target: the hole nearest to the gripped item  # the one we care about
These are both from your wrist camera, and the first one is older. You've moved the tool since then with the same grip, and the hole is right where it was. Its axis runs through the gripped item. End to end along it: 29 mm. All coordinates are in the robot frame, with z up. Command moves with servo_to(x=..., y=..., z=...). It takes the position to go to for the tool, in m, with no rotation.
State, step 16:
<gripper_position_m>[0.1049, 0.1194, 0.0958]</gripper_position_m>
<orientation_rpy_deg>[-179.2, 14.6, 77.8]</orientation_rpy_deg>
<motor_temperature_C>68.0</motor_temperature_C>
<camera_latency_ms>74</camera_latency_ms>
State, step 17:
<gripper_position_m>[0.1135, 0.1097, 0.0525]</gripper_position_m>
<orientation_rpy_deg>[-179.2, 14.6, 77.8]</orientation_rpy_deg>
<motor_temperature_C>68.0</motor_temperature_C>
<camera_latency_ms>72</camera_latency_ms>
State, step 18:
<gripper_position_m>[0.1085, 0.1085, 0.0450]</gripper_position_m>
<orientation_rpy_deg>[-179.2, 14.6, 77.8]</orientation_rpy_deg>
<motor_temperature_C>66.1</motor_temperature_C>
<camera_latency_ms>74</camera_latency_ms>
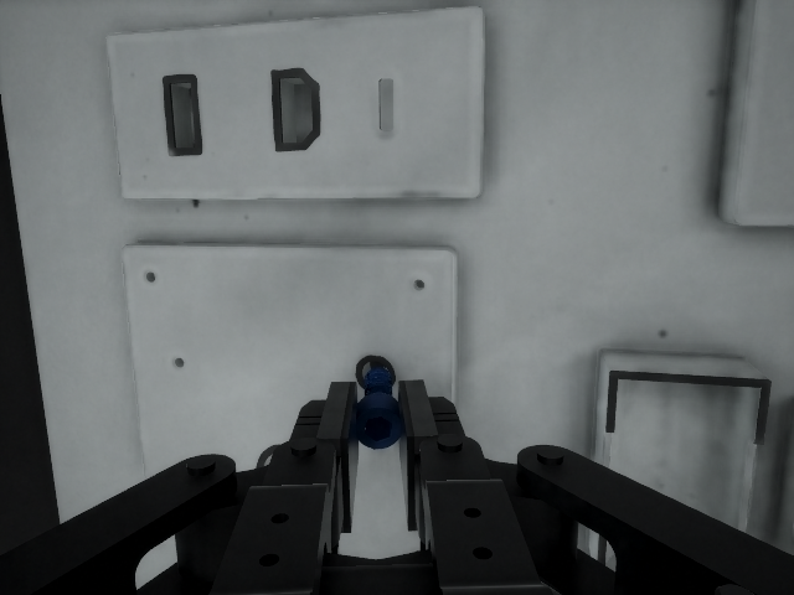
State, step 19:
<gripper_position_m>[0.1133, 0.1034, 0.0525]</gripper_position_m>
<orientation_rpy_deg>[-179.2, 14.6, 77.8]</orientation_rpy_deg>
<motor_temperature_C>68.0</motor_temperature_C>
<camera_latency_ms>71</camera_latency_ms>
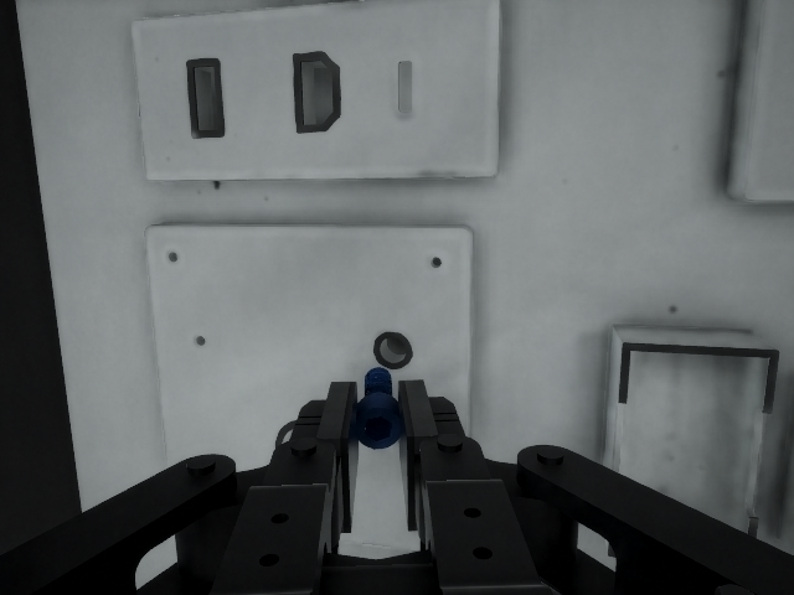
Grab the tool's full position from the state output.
[0.1133, 0.1034, 0.0525]
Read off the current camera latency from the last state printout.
71 ms
